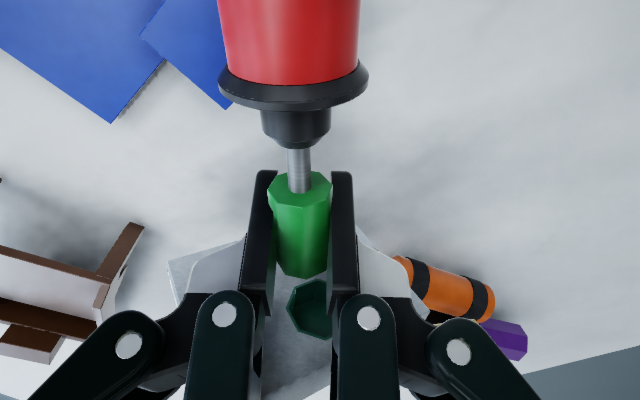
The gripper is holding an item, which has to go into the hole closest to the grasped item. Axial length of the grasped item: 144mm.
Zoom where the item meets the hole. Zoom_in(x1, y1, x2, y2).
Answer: zoom_in(120, 80, 430, 390)
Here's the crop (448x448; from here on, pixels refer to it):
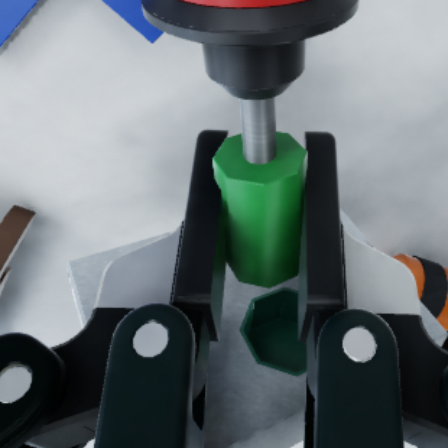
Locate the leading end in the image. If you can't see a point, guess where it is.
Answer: (265, 257)
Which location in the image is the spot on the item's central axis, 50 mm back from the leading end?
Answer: (254, 38)
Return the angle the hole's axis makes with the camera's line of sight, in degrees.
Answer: 34°
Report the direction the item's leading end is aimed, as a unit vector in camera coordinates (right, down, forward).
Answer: [0.01, 0.78, 0.63]
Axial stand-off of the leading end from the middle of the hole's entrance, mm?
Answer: 17.3 mm
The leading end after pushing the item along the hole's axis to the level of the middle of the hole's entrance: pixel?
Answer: (258, 305)
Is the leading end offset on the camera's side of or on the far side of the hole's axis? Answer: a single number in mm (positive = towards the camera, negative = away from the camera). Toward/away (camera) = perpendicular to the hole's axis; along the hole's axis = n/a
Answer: -4.6
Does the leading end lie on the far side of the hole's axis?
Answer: yes
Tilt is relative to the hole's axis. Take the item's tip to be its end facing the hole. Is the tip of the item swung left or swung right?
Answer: It's swung right.
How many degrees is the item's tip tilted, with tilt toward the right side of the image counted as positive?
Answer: 8°
